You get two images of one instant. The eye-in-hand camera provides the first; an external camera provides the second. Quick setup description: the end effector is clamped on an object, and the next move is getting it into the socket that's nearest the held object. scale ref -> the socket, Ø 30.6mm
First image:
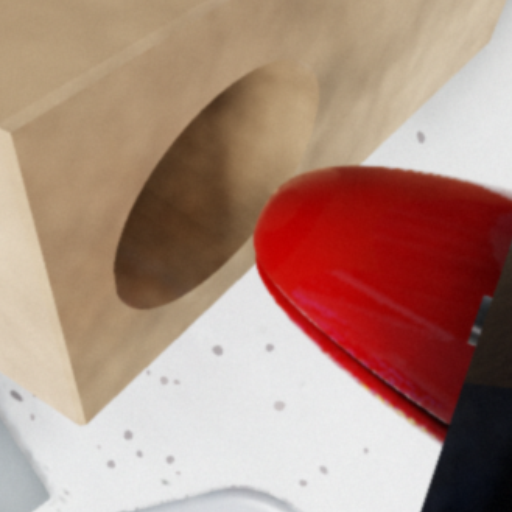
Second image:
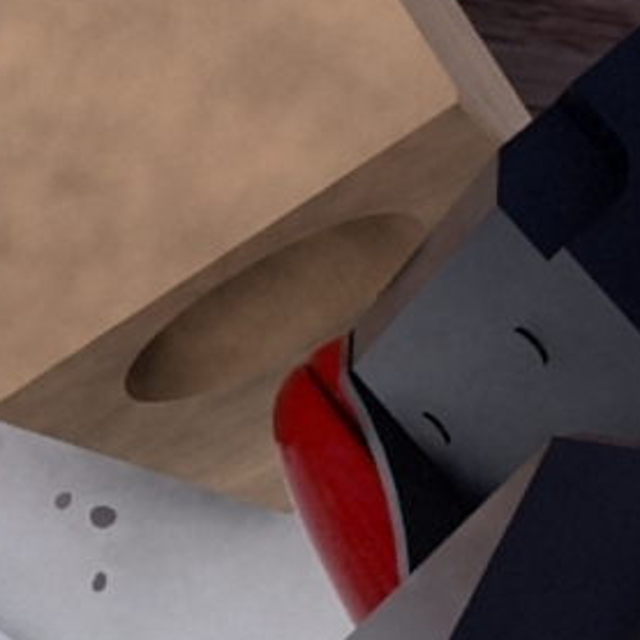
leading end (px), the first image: x=271, y=216
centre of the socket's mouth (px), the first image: x=227, y=188
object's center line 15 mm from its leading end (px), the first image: x=399, y=276
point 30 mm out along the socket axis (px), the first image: x=464, y=351
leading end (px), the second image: x=308, y=359
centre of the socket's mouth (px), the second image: x=274, y=310
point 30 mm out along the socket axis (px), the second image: x=443, y=598
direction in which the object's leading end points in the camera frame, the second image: [-0.62, -0.73, 0.30]
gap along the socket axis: 5.5 mm
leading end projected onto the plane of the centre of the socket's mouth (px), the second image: x=278, y=307
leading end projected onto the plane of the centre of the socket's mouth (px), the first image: x=227, y=186

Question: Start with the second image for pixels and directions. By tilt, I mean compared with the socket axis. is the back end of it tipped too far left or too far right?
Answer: right

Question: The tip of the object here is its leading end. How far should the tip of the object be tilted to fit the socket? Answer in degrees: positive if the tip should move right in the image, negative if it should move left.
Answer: +11°

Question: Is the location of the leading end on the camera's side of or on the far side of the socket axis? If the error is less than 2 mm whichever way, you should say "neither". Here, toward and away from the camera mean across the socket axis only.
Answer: neither

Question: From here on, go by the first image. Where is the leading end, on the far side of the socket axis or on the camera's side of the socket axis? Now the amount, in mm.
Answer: 0.4 mm to the camera's side

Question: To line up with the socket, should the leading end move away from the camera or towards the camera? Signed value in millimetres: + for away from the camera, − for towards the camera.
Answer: +0.4
